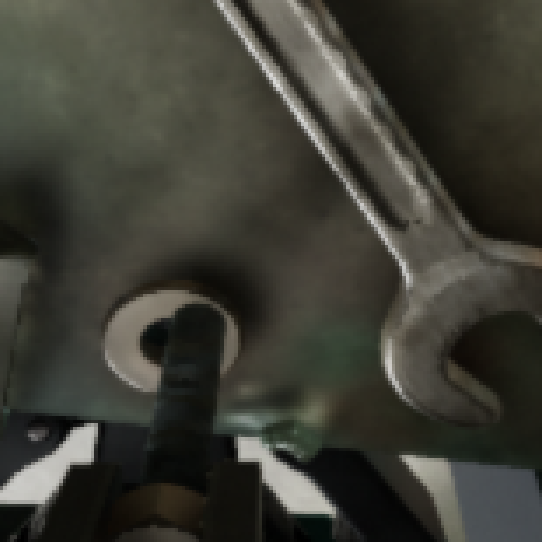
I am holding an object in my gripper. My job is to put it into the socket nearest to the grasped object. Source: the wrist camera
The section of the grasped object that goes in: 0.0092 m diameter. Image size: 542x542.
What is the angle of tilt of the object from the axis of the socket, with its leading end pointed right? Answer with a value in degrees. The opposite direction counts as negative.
5

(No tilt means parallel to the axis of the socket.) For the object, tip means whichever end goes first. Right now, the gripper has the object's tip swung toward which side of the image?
Right

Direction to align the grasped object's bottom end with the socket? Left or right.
Left

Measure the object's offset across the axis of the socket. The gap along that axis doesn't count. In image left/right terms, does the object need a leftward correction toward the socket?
Yes

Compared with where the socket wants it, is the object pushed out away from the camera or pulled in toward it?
Pulled in

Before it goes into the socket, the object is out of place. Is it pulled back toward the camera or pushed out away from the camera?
Pulled back
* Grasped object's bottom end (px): (199, 321)
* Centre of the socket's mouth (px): (173, 343)
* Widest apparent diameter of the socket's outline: 67 px
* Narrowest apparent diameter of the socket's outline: 51 px
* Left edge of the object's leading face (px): (171, 319)
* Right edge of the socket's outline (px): (206, 343)
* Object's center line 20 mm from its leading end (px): (184, 411)
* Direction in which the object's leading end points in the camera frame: [0.02, -0.46, 0.89]
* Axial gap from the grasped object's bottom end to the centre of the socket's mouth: 2.7 mm
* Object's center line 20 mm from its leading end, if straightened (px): (196, 412)
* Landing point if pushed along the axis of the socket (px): (199, 310)
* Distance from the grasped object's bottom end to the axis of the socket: 8.1 mm
